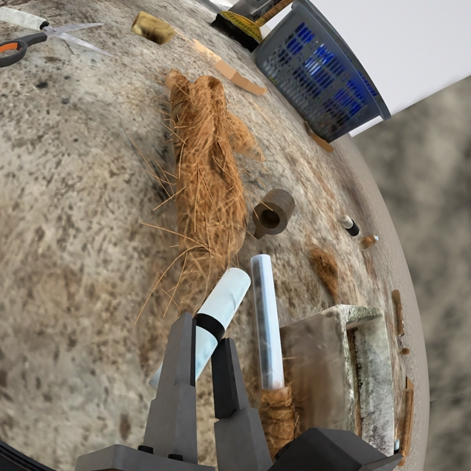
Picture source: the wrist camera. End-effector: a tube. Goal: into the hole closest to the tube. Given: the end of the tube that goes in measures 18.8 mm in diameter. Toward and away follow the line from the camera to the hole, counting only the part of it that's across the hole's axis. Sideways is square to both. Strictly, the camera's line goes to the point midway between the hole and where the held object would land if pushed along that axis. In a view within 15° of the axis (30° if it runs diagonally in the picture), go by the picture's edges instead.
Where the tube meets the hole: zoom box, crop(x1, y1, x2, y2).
crop(160, 160, 350, 350)
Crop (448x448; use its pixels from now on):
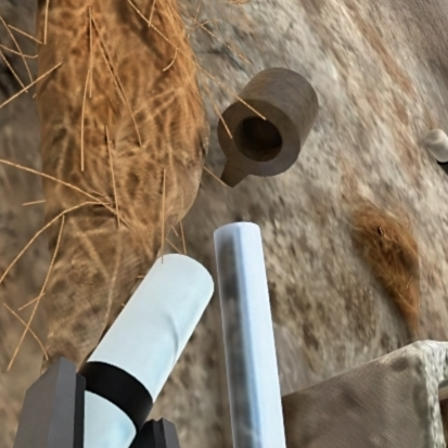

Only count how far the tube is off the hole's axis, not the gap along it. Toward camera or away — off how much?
2 mm toward the camera.

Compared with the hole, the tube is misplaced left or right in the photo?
Right

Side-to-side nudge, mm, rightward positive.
-5 mm

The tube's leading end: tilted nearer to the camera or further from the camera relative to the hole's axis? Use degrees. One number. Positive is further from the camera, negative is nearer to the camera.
+1
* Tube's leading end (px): (183, 278)
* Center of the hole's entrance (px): (257, 139)
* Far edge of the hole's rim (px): (246, 157)
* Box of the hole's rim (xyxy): [233, 116, 282, 162]
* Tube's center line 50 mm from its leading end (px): (100, 413)
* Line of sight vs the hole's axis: 33 deg
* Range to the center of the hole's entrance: 22.8 cm
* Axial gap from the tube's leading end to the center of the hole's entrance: 87 mm
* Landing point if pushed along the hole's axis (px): (269, 141)
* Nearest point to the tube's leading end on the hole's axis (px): (167, 274)
